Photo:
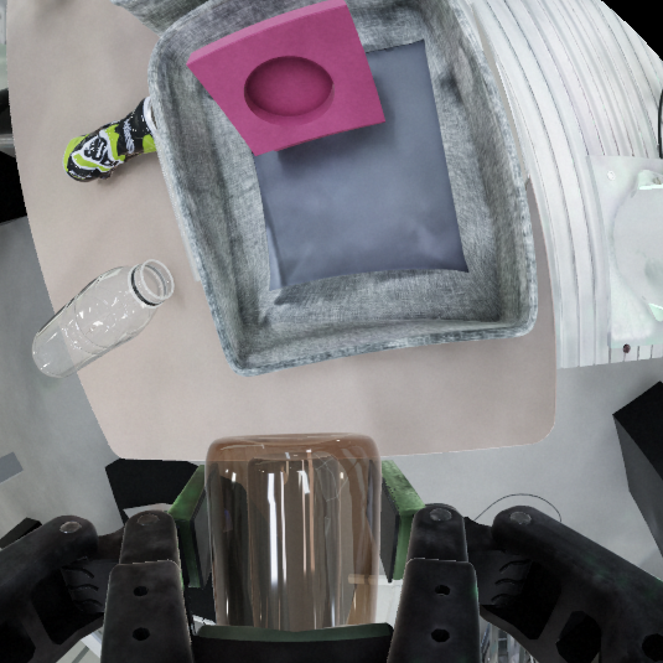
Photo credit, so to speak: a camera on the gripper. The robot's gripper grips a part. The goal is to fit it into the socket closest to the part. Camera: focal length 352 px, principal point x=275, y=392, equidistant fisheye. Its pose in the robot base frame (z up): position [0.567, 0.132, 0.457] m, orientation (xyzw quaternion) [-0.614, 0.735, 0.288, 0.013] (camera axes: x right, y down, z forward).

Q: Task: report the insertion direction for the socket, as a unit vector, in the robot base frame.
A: [0.82, 0.01, -0.57]

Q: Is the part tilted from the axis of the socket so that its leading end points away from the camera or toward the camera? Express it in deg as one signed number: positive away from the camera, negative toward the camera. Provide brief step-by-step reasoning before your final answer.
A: Leading end at x=292, y=434
50 mm back along its center line: x=295, y=588
If it were straight, that would be at x=292, y=596
The difference has a component of 6.1 px away from the camera
At about 1.07 px/mm, that's 6.1 / 1.07 = 5.7 mm
Its tail end leans asin(5.7 / 50) = 7° that way, so its leading end points toward the camera
Answer: -7

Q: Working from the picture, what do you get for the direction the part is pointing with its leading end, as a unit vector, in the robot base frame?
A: [0.88, -0.01, -0.47]

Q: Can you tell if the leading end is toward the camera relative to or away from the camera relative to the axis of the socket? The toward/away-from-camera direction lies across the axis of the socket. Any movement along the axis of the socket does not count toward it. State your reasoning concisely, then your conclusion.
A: Leading end at x=292, y=434, socket at x=289, y=93
Gap along the axis ≈ 197.7 mm
Pushed straight in, it lands at x=283, y=78
Its miss has a component of 14.3 px toward the camera
Scale that way ≈ 1.32 px/mm
Offset = 14.3 / 1.32 = 10.8 mm
Answer: toward

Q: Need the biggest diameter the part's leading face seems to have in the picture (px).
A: 159

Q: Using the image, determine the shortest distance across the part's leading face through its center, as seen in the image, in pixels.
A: 5

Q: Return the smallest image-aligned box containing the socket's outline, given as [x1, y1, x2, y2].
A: [243, 56, 334, 126]

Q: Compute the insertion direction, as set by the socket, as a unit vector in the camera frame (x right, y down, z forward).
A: [0.00, -0.98, 0.21]

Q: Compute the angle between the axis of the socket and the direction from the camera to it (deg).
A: 29

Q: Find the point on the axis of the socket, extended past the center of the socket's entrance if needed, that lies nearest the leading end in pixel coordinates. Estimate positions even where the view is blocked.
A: x=302, y=437
